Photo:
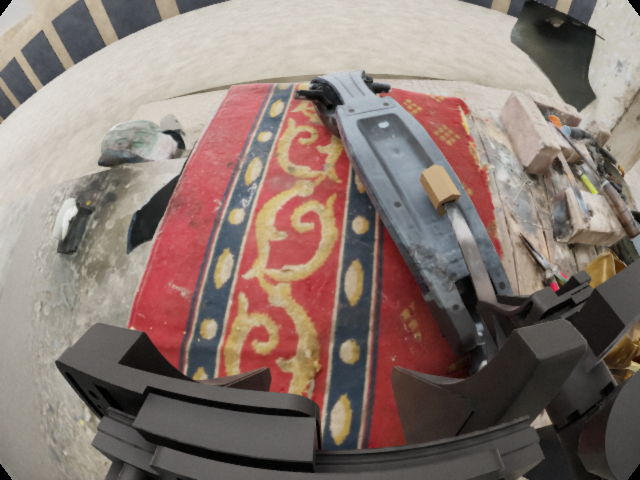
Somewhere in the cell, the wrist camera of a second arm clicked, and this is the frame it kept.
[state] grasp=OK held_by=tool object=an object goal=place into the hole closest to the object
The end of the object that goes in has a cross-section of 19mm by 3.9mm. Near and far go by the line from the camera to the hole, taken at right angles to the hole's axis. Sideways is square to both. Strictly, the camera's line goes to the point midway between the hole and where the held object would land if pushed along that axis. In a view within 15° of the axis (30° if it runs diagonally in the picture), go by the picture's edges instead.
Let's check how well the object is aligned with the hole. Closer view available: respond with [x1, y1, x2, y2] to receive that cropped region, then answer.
[430, 180, 530, 280]
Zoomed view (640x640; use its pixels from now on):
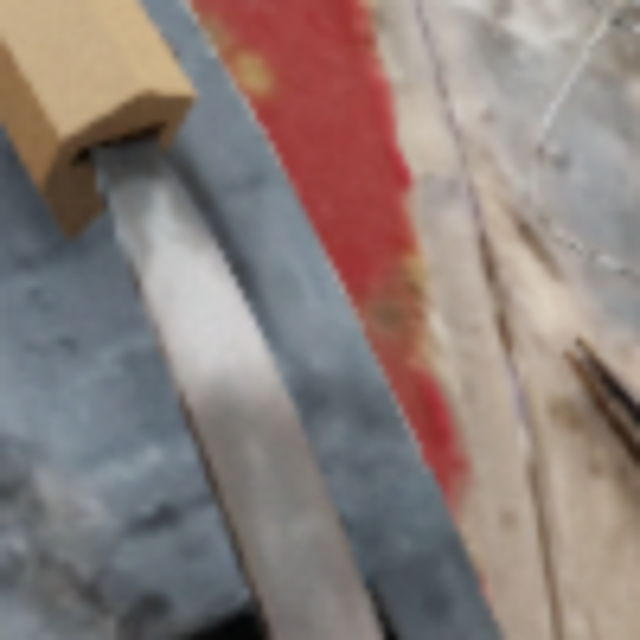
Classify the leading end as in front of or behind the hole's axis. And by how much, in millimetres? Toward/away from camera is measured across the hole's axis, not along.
Unclear from this view: probably between 8.0 mm in front and 6.0 mm behind. I'd look again from closer, or from another side.
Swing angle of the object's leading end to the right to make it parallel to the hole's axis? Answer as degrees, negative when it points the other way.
-5
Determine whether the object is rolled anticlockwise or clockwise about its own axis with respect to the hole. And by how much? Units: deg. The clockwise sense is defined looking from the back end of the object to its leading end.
Hard to tell from this view: somewhere between 27° clockwise and 5° anticlockwise. I'd look again from closer, or from another side.
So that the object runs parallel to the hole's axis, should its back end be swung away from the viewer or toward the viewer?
Away
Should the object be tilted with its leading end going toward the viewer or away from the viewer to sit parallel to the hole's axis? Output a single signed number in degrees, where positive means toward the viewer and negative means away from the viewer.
5
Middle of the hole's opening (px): (118, 144)
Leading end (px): (122, 146)
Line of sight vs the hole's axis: 68°
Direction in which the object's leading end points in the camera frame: [-0.16, -0.87, 0.46]
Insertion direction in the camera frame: [-0.27, -0.85, 0.44]
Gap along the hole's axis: 0.9 mm
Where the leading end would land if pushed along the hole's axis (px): (120, 142)
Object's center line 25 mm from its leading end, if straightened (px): (183, 254)
